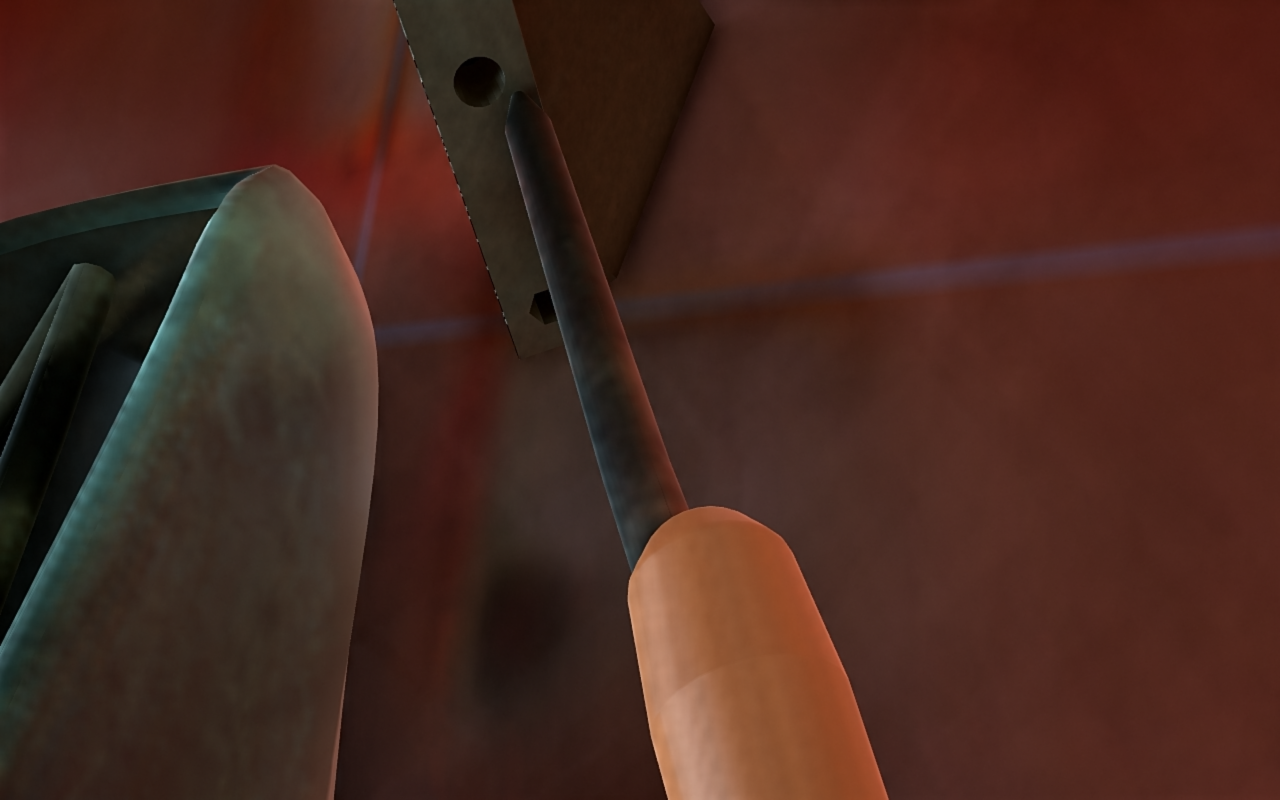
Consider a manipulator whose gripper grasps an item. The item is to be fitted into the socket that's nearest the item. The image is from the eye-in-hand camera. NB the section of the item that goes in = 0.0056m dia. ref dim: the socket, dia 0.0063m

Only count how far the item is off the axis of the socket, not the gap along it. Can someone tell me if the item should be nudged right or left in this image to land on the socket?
It should be nudged left.

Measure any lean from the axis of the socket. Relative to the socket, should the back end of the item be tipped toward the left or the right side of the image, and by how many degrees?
Toward the right side, 5 degrees

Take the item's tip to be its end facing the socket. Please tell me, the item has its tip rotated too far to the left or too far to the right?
Too far to the right.

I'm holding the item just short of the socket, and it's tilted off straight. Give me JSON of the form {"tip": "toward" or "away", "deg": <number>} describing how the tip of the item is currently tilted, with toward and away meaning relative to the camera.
{"tip": "toward", "deg": 4}

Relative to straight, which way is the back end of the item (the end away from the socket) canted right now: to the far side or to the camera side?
Far side

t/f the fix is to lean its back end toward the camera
true

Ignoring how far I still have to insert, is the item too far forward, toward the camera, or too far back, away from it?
It's too far back.

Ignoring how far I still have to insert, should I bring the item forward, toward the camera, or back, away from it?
I should bring it forward.

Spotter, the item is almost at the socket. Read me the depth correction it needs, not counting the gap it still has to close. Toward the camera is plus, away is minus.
+3.5 mm
